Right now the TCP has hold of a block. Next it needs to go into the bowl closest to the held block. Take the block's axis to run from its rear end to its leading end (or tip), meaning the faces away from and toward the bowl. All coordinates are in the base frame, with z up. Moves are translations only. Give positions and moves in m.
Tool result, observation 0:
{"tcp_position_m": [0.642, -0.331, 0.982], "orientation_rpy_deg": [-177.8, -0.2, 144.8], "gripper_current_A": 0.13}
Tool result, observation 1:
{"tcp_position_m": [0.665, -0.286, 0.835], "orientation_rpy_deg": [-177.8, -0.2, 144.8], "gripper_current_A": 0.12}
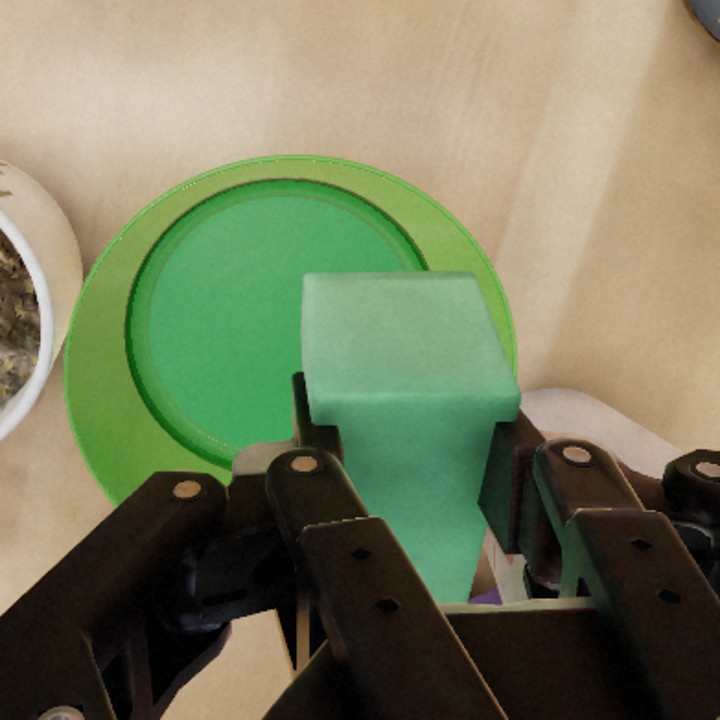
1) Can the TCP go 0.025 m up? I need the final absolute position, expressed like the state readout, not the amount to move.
[0.665, -0.286, 0.860]

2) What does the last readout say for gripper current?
0.12 A
